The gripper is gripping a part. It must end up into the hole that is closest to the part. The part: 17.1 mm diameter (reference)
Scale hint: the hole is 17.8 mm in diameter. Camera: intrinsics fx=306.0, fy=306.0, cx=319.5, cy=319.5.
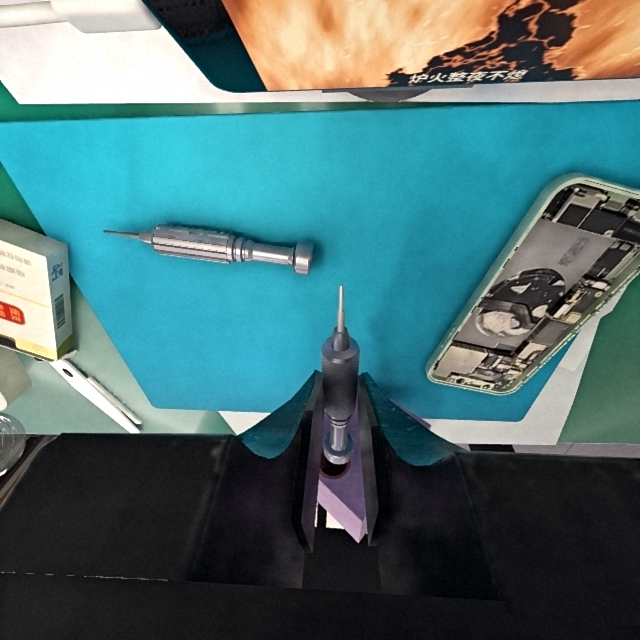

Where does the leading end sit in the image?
(338, 450)
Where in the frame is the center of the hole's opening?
(332, 461)
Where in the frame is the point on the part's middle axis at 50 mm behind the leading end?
(339, 397)
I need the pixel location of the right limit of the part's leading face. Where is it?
(353, 450)
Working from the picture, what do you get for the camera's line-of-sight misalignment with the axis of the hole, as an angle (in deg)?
26°
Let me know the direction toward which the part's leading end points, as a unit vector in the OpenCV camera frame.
[0.03, 0.77, 0.63]
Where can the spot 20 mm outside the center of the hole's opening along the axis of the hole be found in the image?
(332, 444)
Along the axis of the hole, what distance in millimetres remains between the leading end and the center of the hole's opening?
17.8 mm
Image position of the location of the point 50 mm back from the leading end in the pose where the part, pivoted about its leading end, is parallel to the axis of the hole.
(339, 397)
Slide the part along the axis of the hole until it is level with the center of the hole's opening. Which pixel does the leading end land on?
(338, 464)
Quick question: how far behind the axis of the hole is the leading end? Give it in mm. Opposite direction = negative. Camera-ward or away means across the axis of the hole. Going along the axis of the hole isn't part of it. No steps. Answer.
-2.1
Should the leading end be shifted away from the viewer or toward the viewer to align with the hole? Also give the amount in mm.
away, 2.1 mm
